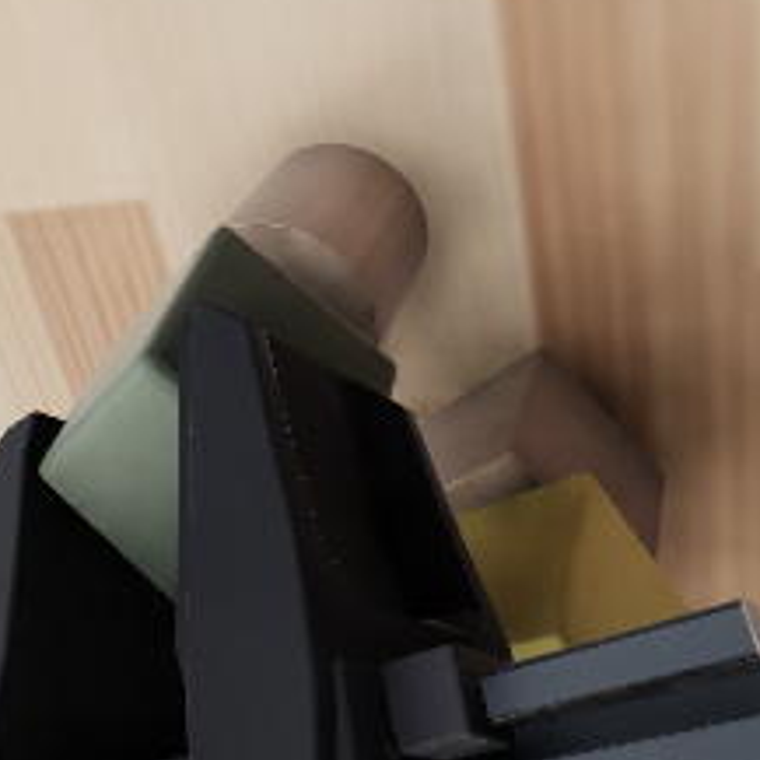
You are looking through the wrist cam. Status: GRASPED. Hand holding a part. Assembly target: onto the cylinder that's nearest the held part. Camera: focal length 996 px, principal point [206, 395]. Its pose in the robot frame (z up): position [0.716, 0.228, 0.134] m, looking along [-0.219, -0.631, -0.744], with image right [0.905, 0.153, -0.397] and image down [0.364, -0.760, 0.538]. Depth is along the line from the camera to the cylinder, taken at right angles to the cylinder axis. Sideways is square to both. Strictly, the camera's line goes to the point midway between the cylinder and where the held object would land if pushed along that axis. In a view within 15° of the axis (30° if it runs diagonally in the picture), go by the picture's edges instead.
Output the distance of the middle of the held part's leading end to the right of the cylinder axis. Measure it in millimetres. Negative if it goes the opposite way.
0.1
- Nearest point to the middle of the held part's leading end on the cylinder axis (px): [246, 360]
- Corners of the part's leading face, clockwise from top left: [221, 218], [406, 368], [270, 477], [103, 351]
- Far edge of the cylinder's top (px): [224, 391]
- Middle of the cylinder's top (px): [272, 324]
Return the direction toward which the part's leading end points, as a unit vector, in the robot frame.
[-0.14, 0.02, -0.99]
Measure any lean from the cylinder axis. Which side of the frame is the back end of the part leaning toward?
Right
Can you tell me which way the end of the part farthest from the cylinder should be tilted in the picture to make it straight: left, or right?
Left
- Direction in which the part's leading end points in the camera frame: [0.27, -0.60, 0.76]
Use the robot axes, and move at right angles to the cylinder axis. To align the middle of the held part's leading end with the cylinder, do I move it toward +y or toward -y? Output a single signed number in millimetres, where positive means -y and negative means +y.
0.2
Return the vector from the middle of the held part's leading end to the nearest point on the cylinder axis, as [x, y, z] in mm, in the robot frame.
[-0.2, -0.2, 0.0]
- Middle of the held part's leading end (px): [248, 359]
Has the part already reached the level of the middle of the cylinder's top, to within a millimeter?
No
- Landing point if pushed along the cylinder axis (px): [274, 323]
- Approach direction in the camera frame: [0.40, -0.54, 0.74]
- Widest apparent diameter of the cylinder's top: 216 px
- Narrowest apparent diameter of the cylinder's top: 175 px
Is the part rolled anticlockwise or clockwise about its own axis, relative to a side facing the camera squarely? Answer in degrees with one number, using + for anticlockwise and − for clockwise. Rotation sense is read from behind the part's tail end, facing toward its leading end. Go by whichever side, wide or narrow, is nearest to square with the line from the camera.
-19
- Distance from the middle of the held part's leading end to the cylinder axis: 0.3 mm
